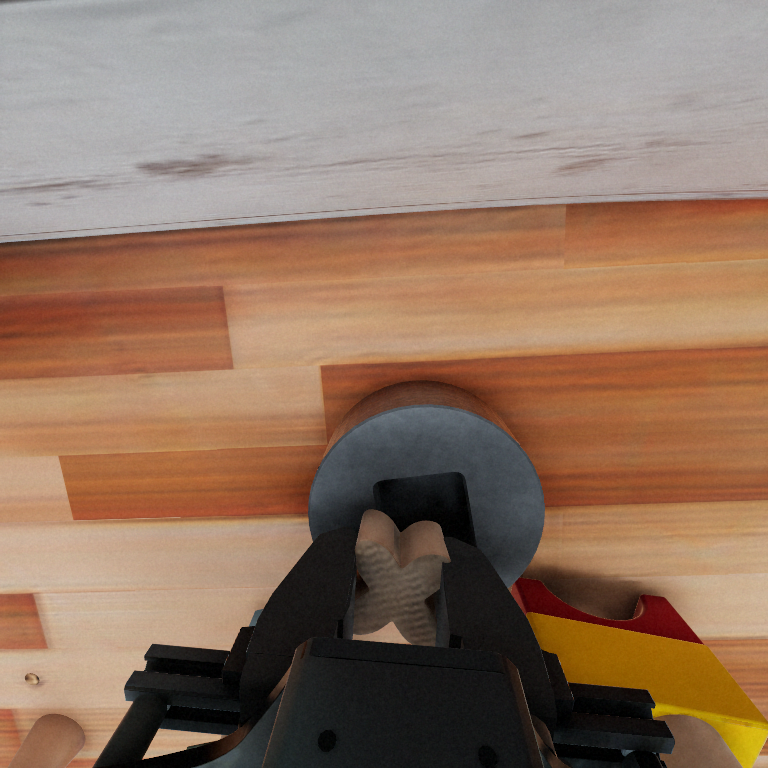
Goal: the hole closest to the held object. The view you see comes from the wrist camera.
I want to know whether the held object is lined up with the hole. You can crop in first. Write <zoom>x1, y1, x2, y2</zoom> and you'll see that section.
<zoom>250, 320, 550, 620</zoom>
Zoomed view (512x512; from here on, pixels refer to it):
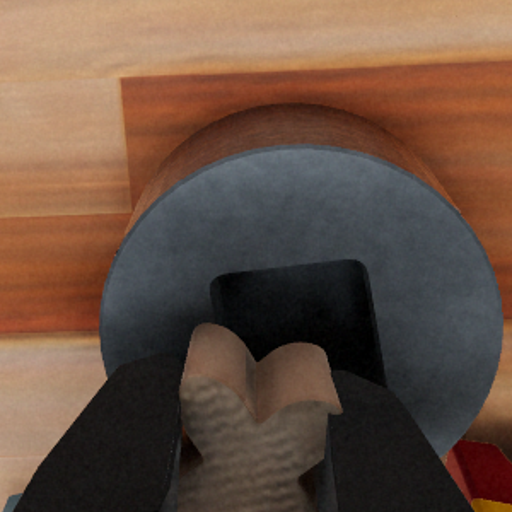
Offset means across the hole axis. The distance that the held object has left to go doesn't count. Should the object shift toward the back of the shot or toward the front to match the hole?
Toward the front
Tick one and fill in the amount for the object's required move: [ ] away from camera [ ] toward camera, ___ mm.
Toward camera, 10.4 mm
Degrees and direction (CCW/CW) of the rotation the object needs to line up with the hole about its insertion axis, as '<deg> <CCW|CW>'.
19.1 CCW
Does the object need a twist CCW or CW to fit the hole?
It needs a 19.1° twist CCW.
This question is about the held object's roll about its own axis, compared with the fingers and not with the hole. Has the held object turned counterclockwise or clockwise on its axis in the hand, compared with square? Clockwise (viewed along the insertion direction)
clockwise
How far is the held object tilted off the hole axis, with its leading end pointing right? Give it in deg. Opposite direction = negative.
-1.1
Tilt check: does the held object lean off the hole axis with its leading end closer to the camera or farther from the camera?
farther
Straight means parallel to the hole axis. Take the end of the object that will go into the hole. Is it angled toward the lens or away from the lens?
Away from the lens
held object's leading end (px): (251, 401)
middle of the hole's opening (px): (299, 339)
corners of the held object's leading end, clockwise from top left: (193, 320), (332, 344), (307, 483), (170, 458)
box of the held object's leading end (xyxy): [170, 320, 332, 483]
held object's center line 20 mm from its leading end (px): (251, 455)
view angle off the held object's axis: 22.7 degrees
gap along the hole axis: 3.2 mm
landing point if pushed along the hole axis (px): (251, 391)
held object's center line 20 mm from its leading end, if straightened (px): (250, 479)
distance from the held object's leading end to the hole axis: 13.9 mm
